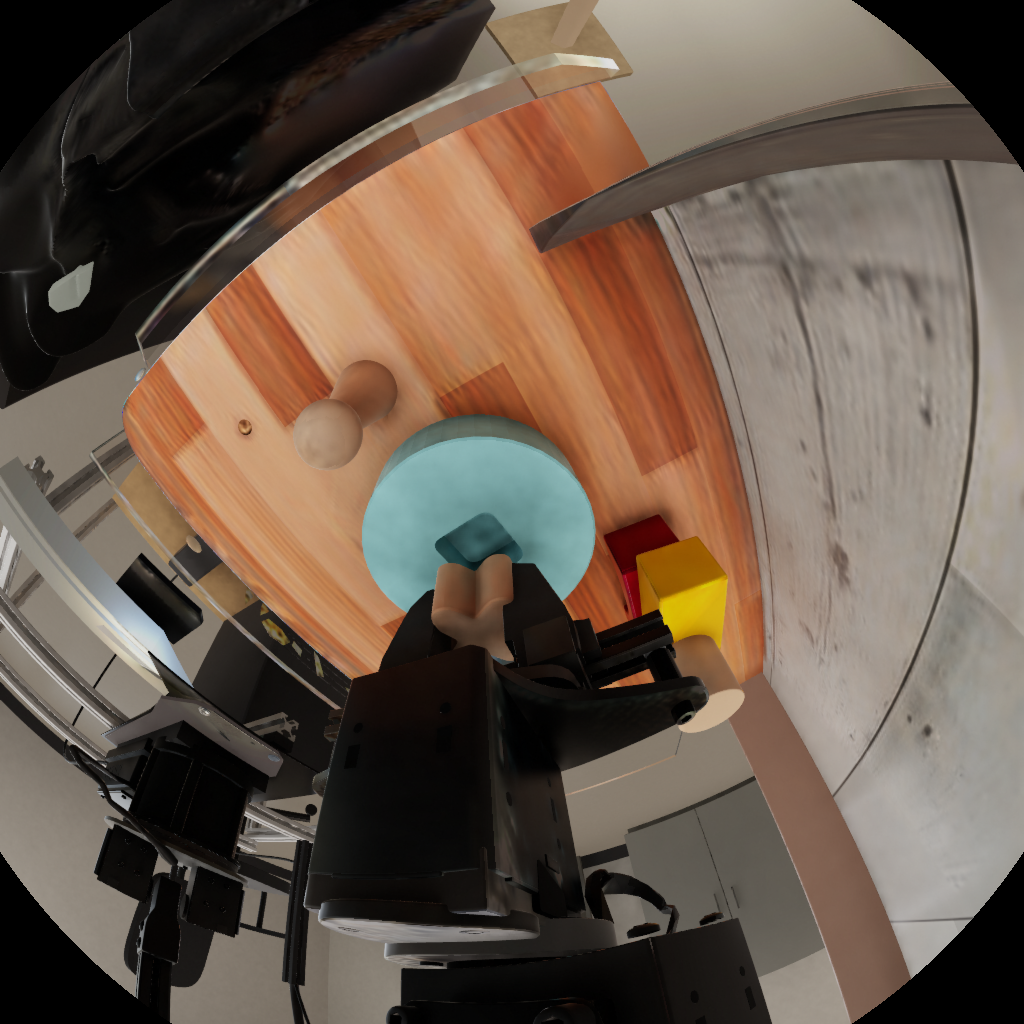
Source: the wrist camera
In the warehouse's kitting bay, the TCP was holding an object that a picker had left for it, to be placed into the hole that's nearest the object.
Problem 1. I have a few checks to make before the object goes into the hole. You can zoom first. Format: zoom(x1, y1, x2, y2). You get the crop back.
zoom(340, 450, 590, 700)
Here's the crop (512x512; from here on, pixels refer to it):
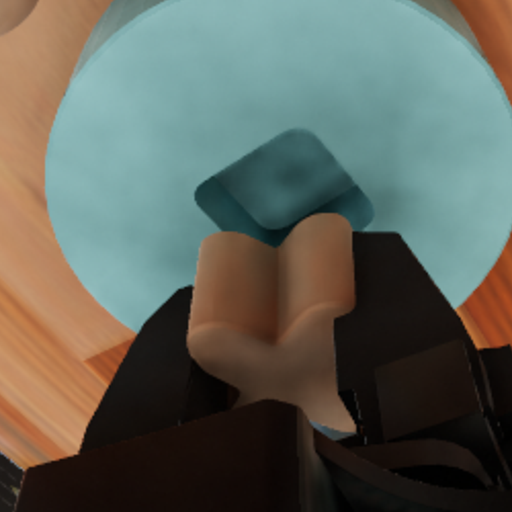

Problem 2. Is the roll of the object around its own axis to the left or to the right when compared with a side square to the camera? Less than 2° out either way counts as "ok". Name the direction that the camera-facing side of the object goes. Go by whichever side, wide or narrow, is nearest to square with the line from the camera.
Left
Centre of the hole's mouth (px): (285, 205)
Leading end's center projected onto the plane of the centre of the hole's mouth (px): (284, 217)
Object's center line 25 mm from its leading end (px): (289, 383)
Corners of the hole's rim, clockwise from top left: (185, 193), (301, 118), (383, 216), (272, 282)

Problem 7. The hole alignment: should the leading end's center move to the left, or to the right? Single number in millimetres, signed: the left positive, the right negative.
-0.5
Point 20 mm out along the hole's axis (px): (290, 273)
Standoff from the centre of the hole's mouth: 19.8 mm
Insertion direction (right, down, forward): [-0.10, -0.50, 0.86]
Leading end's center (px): (288, 285)

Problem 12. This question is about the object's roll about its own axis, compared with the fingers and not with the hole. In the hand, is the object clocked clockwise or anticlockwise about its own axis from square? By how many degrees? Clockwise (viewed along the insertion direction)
Clockwise, 10°
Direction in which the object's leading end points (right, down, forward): [-0.07, -0.43, 0.90]

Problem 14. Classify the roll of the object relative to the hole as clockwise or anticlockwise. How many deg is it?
Clockwise, 23°

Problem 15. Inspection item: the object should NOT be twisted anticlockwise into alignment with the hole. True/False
False

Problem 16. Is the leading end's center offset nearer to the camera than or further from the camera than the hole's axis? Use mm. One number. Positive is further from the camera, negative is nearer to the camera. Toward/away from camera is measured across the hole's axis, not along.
2.8

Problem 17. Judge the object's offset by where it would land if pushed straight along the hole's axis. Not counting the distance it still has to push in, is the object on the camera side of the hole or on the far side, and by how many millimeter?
On the far side, 2.8 mm.
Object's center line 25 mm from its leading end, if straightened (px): (295, 393)

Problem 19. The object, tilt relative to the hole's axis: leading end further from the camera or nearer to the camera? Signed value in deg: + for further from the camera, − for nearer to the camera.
5

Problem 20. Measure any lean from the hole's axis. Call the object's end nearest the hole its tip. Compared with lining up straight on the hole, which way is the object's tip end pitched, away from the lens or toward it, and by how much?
Away from the lens, 5°
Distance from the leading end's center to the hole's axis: 2.8 mm
